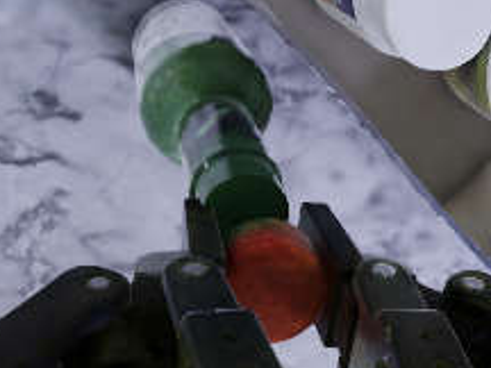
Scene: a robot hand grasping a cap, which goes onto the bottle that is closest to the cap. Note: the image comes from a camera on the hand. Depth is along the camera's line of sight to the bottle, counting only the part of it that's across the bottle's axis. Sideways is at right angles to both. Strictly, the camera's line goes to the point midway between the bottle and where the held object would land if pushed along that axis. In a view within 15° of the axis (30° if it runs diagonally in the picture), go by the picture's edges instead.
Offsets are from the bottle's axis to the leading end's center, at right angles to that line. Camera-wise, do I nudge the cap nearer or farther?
nearer
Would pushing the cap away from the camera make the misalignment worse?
Yes
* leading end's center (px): x=262, y=266
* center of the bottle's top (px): x=245, y=215
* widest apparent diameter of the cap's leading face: 106 px
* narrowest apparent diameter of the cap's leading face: 92 px
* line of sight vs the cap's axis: 30.0°
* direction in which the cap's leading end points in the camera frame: [-0.01, -0.40, 0.92]
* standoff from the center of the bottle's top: 11 mm
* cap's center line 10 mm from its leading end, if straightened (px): x=271, y=290
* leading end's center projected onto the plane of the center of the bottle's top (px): x=254, y=243
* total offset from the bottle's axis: 9 mm
